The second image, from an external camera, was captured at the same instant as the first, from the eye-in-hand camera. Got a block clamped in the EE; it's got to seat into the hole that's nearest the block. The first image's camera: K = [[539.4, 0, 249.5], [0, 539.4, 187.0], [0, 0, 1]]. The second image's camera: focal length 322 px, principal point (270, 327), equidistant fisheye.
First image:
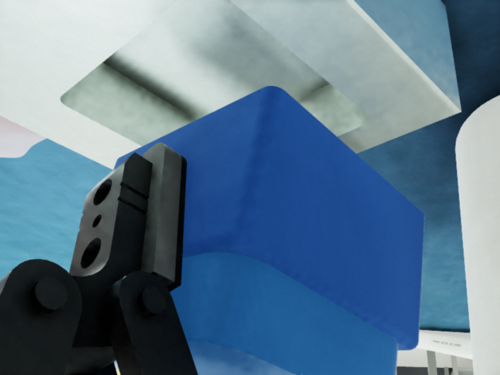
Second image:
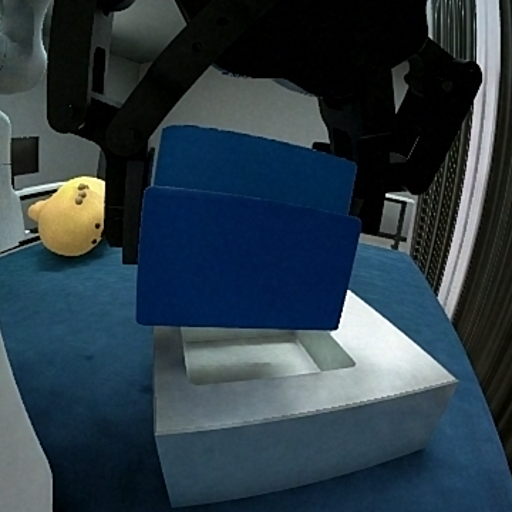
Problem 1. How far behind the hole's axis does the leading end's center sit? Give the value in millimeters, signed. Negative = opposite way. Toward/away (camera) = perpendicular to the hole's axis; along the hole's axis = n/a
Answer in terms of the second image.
-11.7
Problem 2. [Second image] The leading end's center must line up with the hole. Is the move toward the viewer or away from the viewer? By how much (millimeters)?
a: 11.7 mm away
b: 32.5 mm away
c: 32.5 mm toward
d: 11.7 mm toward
a
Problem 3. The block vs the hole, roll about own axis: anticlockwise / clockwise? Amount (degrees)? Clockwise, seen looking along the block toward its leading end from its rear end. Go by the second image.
0°
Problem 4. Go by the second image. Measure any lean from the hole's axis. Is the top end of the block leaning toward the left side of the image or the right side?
Right side
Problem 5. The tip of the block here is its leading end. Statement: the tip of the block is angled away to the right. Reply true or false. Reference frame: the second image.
false
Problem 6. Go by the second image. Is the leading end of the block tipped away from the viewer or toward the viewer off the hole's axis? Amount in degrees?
Toward, 6°
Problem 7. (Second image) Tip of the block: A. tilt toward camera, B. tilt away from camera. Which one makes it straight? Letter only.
B
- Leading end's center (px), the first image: (266, 187)
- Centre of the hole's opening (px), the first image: (214, 110)
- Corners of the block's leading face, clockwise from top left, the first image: (112, 159), (275, 80), (429, 217), (262, 251)
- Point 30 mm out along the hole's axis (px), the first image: (203, 200)
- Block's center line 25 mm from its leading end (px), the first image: (249, 269)
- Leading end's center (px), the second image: (226, 295)
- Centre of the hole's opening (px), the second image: (257, 332)
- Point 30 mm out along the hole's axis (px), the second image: (262, 267)
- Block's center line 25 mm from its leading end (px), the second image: (235, 230)
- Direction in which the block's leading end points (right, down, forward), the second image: [-0.16, 0.92, 0.36]
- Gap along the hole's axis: 21.7 mm
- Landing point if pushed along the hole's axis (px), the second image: (224, 344)
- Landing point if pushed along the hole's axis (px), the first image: (270, 125)
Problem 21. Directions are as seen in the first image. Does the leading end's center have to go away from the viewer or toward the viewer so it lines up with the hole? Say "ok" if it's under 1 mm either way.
Toward
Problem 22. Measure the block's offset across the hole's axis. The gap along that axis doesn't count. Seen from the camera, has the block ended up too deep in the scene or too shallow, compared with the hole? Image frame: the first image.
Too deep
